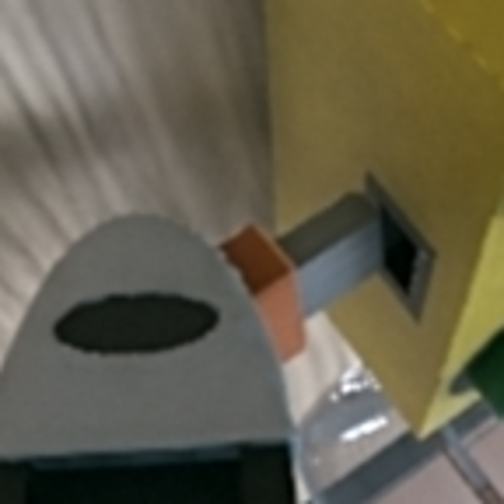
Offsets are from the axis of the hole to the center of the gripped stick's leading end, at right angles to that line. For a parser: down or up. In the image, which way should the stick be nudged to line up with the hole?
down

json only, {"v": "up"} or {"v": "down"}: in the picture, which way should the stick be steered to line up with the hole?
{"v": "down"}

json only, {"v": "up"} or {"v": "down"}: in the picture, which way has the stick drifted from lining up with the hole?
{"v": "up"}

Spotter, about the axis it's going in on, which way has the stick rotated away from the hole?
Counterclockwise

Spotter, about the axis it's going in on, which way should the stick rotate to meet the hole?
Clockwise

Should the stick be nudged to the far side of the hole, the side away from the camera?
Yes

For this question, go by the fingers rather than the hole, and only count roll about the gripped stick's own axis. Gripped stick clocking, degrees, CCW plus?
+10°

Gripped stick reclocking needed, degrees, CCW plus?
-10°

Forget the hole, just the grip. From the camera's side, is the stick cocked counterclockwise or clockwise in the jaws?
counterclockwise
